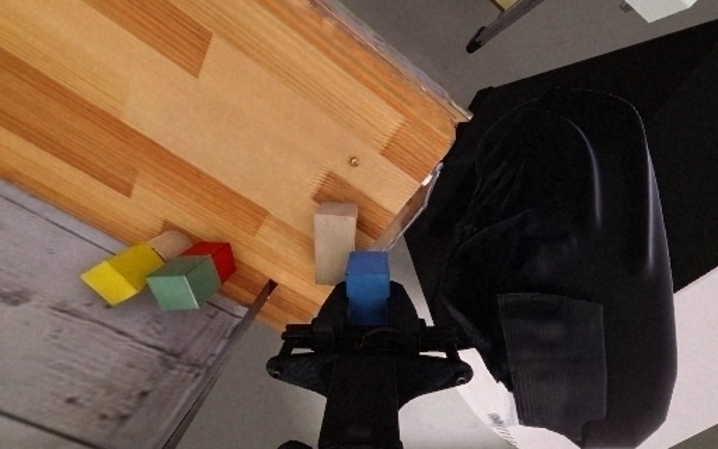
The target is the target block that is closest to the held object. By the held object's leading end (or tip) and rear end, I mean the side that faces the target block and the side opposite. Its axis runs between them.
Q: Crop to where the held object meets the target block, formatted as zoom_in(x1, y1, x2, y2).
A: zoom_in(270, 170, 500, 400)
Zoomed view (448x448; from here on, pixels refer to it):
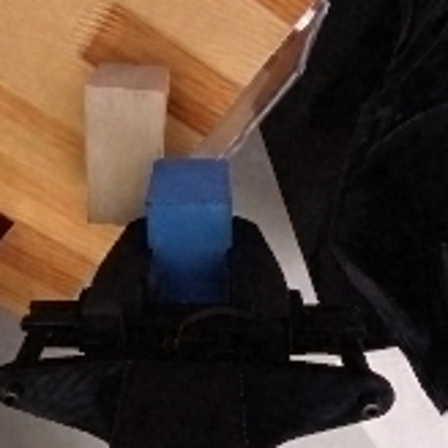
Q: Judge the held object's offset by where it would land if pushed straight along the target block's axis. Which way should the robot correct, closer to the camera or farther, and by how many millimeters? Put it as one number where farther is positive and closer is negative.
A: -23.0 mm
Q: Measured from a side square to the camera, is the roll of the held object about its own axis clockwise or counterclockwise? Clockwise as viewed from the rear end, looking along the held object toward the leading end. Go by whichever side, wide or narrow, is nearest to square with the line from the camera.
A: counterclockwise
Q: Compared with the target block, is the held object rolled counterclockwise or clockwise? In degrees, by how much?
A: counterclockwise, 6.5°
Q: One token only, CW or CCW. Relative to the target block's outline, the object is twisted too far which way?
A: CCW
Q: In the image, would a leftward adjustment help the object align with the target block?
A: Yes
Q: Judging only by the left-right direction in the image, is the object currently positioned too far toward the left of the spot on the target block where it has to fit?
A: No
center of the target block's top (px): [122, 162]
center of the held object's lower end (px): [194, 224]
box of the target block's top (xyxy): [83, 85, 165, 230]
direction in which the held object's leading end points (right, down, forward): [0.07, -0.38, 0.92]
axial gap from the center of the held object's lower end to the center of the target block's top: 0.8 mm
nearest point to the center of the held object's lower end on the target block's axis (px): [122, 163]
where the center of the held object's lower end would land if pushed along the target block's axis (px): [194, 223]
